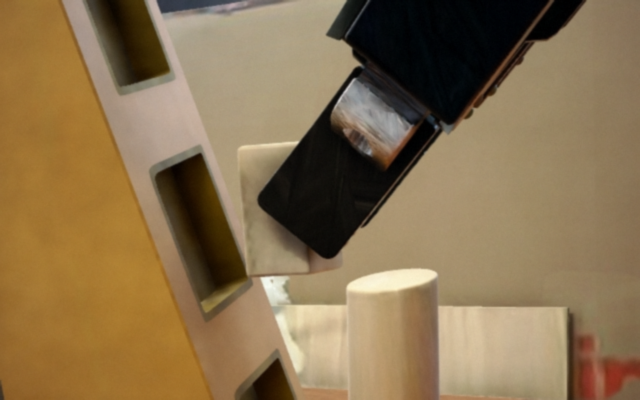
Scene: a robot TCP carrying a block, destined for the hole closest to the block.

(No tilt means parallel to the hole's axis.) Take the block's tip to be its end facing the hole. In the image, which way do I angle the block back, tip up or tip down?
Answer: Tip down
